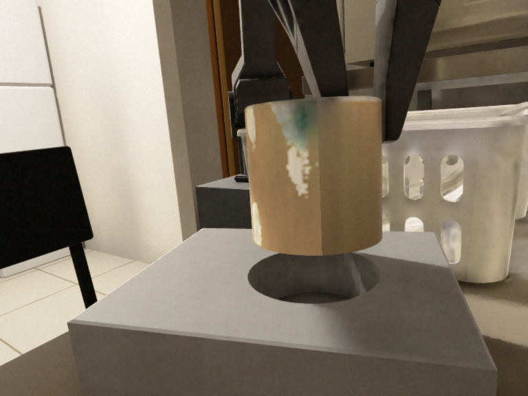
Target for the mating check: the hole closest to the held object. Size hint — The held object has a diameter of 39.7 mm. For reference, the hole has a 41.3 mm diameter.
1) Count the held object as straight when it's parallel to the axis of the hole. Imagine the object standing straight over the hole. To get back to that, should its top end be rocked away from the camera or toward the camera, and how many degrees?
Toward the camera, 3 degrees.
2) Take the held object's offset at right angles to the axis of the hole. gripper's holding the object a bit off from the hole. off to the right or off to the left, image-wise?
to the right
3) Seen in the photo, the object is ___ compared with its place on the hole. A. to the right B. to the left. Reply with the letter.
A
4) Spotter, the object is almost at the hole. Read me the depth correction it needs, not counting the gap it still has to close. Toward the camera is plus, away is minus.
+1.6 mm
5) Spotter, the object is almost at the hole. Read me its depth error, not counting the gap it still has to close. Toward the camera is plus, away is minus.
-1.6 mm
